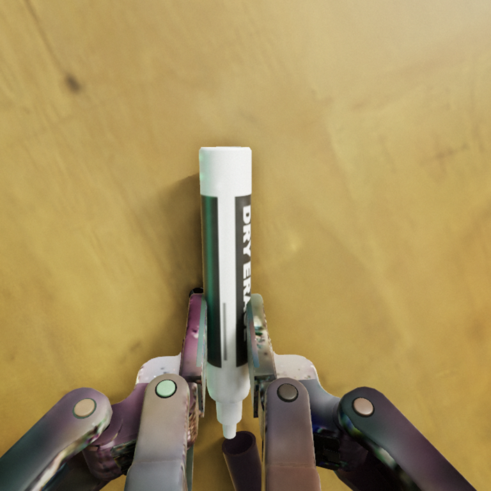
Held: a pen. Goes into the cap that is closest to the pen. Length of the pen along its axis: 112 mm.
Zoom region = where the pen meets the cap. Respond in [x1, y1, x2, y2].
[190, 370, 300, 480]
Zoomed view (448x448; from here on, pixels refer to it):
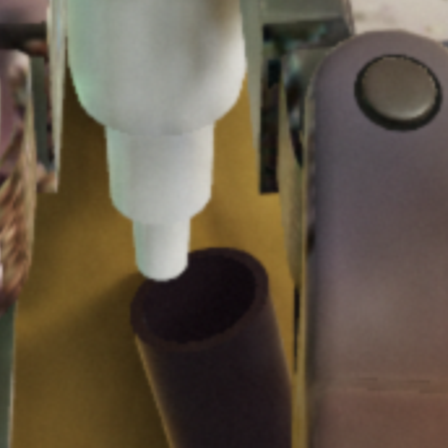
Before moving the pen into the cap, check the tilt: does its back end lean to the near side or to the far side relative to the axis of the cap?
Near side
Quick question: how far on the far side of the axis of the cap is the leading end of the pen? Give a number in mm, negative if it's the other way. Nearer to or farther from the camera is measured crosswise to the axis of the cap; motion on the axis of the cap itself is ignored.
-1
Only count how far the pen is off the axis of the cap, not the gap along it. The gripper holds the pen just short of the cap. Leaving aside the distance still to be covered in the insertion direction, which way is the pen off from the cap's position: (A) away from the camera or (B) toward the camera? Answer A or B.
B
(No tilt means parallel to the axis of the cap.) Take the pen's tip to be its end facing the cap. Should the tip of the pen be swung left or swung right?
It should be swung right.
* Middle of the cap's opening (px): (199, 297)
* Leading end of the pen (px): (161, 261)
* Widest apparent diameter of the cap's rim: 119 px
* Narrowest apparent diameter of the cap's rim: 79 px
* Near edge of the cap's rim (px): (210, 337)
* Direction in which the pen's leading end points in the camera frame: [0.00, 0.96, 0.26]
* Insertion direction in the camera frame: [0.23, 0.95, 0.21]
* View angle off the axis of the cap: 52°
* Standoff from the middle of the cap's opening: 6 mm
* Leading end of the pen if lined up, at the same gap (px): (185, 248)
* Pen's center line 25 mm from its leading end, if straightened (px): (99, 39)
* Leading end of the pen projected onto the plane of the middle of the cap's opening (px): (175, 310)
